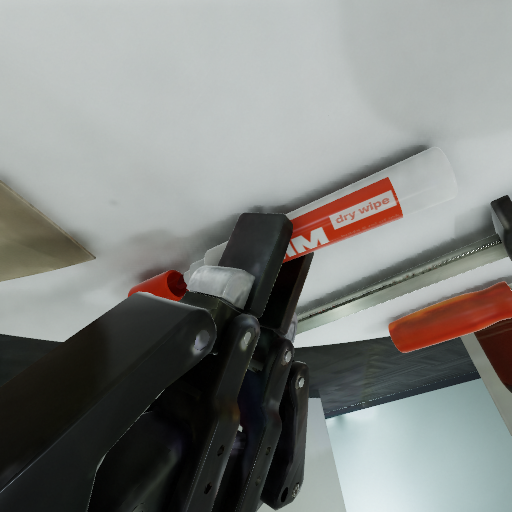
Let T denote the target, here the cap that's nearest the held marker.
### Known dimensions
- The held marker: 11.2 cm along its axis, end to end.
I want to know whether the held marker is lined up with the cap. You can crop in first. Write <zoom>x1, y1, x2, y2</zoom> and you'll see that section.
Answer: <zoom>130, 230, 230, 330</zoom>
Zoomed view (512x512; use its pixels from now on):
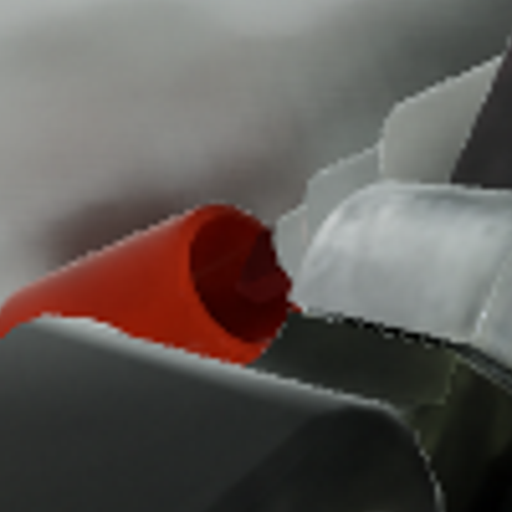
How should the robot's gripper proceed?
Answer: Swing the held marker's rear end 5° toward the top of the picture and 5° to the near side, pivoting on its leading end. Then slide it straight in.
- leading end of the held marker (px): (247, 281)
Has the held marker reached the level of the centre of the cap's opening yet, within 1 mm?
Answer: yes
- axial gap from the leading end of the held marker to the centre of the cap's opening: 0.4 mm
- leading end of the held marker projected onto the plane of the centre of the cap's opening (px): (243, 283)
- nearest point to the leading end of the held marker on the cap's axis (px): (246, 277)
